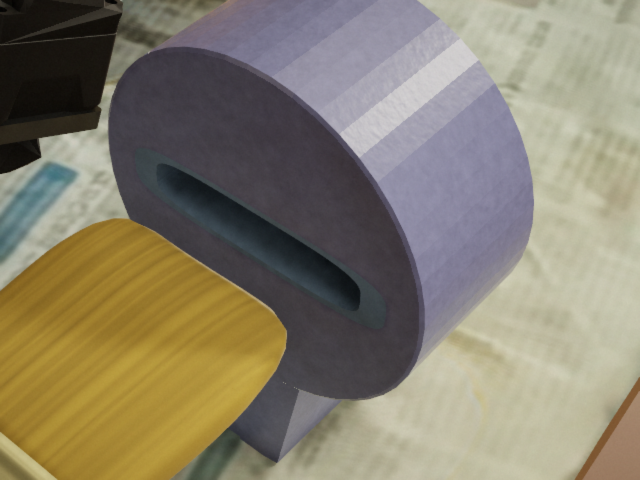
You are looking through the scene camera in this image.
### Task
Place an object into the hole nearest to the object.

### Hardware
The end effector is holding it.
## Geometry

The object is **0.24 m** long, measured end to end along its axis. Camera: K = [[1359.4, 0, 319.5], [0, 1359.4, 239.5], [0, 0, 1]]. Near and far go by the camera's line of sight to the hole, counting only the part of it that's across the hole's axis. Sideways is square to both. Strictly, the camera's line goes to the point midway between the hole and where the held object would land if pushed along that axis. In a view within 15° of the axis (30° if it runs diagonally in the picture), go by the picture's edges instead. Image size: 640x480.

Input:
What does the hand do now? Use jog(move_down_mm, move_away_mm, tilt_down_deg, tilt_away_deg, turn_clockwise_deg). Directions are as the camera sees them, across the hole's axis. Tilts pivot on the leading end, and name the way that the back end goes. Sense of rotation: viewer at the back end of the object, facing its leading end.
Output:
jog(0.0, -0.2, -1, -5, 0)
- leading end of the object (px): (211, 269)
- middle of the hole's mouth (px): (254, 235)
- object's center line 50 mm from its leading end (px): (39, 414)
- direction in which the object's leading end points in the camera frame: [0.65, -0.57, 0.50]
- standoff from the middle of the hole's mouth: 14.3 mm
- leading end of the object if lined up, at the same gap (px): (211, 269)
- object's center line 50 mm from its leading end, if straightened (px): (42, 407)
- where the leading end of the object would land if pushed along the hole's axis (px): (253, 235)
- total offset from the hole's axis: 0.2 mm
